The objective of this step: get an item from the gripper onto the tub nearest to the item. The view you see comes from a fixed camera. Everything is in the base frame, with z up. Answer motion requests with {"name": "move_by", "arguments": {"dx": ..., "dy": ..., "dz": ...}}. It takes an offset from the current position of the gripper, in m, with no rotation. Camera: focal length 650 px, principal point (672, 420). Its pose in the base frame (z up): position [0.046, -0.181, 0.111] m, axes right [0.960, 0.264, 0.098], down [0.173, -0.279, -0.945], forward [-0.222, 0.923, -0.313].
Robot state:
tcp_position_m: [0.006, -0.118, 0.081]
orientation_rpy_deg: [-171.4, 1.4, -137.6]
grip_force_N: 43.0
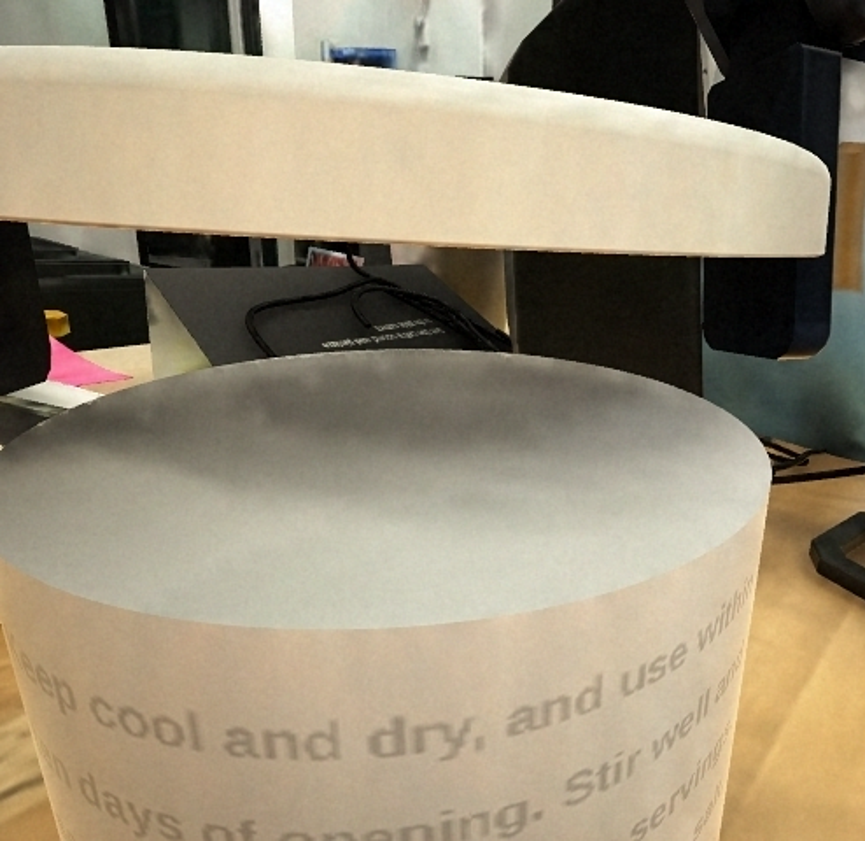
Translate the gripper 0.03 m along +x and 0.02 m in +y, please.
{"name": "move_by", "arguments": {"dx": 0.030, "dy": 0.020, "dz": 0.000}}
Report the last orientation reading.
[-171.4, 1.4, -137.6]
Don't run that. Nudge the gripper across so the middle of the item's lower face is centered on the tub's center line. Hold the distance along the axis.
{"name": "move_by", "arguments": {"dx": 0.002, "dy": -0.005, "dz": 0.000}}
